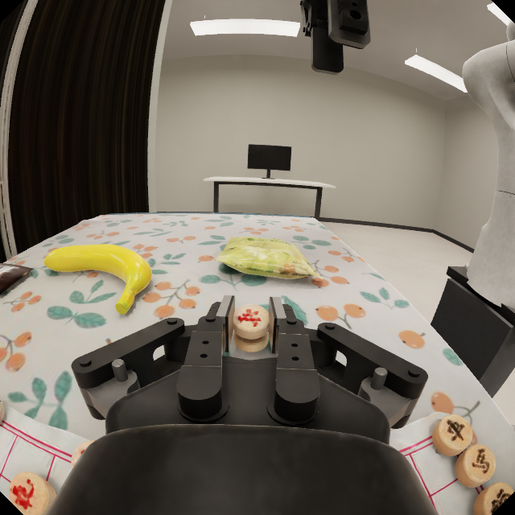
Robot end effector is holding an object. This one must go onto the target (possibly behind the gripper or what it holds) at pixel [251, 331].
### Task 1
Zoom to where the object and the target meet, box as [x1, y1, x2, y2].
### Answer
[180, 290, 280, 390]
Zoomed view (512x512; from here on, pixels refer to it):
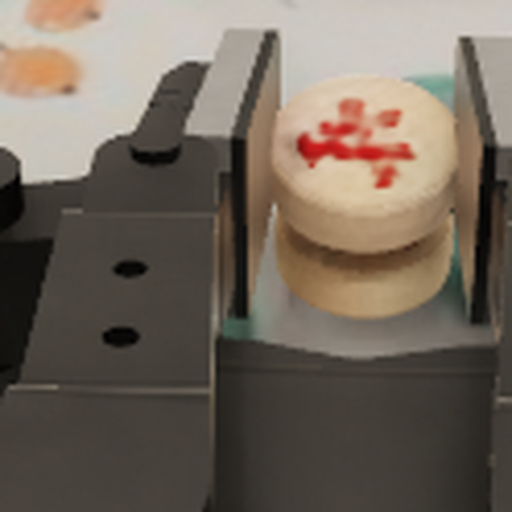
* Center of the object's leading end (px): [364, 185]
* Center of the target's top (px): [364, 213]
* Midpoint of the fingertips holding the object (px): [366, 122]
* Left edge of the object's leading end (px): [269, 181]
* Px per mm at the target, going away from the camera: 4.5
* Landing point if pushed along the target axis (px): [362, 236]

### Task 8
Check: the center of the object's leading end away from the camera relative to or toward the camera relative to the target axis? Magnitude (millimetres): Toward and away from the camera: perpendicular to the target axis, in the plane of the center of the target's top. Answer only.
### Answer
5.0 mm toward

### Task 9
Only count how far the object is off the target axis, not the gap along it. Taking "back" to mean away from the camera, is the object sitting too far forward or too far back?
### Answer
too far forward

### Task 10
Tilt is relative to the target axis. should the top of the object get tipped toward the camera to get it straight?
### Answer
no

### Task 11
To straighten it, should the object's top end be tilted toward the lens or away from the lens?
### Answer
Away from the lens, 10 degrees.
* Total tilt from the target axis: 10 degrees
